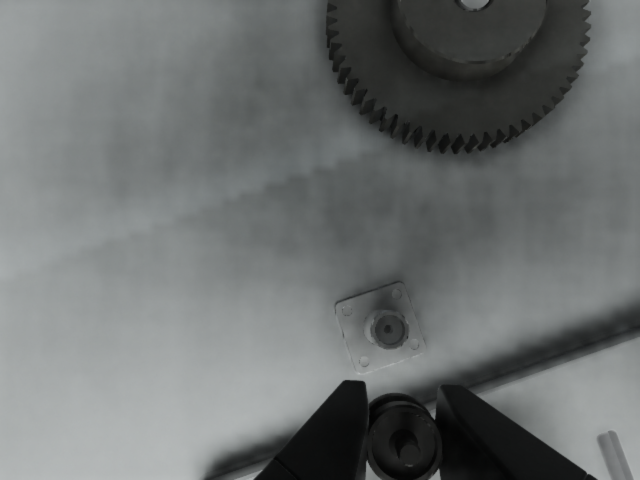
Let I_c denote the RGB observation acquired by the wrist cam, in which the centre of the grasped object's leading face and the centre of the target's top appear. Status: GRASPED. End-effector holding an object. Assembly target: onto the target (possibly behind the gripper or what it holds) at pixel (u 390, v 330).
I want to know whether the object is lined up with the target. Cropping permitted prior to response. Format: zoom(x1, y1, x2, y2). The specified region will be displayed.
zoom(230, 220, 490, 480)
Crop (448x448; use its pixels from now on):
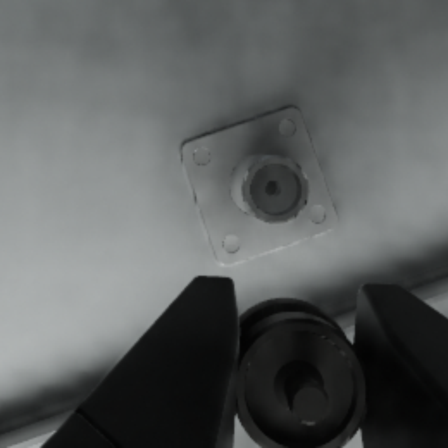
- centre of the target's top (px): (276, 189)
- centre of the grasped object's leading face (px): (285, 364)
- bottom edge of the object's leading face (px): (286, 432)
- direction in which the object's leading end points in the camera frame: [0.03, 0.16, 0.99]

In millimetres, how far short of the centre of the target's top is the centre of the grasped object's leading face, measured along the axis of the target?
Unclear when looking along the axis: about 4 to 18 mm. A side view would help.
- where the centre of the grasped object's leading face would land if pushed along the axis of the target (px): (276, 352)

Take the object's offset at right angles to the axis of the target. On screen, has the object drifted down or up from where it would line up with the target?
Down

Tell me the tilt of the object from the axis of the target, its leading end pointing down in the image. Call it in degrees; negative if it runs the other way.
2

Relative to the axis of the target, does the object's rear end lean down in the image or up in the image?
up

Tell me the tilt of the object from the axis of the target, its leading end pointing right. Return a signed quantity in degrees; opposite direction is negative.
3

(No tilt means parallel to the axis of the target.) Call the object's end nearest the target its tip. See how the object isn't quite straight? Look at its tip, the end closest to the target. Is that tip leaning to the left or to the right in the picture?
Right
